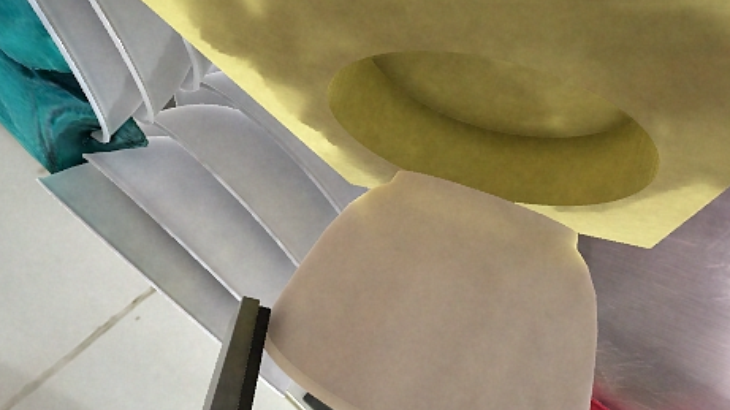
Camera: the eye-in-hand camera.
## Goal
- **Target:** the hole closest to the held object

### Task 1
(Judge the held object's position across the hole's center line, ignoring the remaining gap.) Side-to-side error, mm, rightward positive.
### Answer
5.1 mm
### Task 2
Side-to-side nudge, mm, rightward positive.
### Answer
-5.1 mm
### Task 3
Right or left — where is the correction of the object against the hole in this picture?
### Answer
Left
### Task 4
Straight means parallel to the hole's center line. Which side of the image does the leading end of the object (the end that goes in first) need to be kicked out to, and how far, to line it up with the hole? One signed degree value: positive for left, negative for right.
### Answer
5°
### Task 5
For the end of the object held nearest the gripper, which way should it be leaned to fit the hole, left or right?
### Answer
right
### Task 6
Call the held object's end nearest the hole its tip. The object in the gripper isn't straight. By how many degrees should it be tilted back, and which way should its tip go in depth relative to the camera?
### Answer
10°, tip away from the camera
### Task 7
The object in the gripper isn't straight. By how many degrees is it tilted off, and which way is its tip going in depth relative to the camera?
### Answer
10°, tip toward the camera
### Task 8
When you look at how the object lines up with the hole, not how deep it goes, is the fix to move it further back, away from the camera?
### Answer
No
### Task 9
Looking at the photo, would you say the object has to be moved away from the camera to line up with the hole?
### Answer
No
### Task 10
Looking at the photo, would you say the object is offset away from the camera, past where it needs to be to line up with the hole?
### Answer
Yes
